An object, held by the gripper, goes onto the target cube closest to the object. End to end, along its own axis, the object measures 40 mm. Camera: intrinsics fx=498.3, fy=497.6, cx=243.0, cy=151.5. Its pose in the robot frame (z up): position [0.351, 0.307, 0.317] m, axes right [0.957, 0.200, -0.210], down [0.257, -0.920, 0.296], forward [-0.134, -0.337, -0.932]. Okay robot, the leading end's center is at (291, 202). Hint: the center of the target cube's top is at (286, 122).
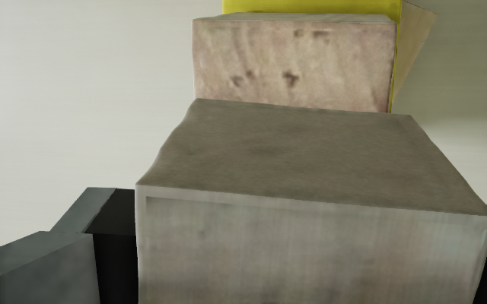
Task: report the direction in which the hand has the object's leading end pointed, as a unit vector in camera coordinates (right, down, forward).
[0.08, -0.35, 0.93]

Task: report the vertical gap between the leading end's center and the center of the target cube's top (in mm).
30.7 mm

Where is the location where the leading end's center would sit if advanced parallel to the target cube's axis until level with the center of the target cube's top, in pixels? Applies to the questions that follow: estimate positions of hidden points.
(305, 155)

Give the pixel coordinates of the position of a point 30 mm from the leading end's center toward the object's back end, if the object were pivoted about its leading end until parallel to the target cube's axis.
(266, 285)

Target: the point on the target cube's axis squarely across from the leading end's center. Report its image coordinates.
(266, 159)

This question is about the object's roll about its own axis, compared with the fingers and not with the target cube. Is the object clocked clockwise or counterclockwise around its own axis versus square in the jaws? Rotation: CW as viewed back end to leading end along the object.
clockwise

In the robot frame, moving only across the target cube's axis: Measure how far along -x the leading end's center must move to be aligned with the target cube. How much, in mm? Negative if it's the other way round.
6.8

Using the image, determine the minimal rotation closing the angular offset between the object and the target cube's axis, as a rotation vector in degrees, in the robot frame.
[-1, -8, 0]

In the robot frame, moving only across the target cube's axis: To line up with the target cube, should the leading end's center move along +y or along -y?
+y

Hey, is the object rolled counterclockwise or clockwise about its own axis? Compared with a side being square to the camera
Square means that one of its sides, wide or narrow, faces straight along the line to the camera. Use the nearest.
clockwise

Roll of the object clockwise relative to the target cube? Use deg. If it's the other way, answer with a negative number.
4

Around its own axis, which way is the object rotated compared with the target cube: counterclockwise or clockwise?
clockwise

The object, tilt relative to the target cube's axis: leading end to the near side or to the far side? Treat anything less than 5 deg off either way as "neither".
neither

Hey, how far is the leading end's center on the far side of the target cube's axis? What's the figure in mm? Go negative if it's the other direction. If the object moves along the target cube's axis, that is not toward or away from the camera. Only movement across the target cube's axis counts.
6.5

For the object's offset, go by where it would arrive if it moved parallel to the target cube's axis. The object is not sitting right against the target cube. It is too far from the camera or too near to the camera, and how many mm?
Too far from the camera, by 6.5 mm.

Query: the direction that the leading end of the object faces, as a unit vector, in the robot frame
[-0.14, 0.02, -0.99]

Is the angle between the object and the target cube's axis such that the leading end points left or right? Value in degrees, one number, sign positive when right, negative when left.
-8

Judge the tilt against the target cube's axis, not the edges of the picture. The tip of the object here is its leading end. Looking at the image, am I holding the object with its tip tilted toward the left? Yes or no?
Yes

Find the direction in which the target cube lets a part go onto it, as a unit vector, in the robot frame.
[0.00, 0.00, -1.00]
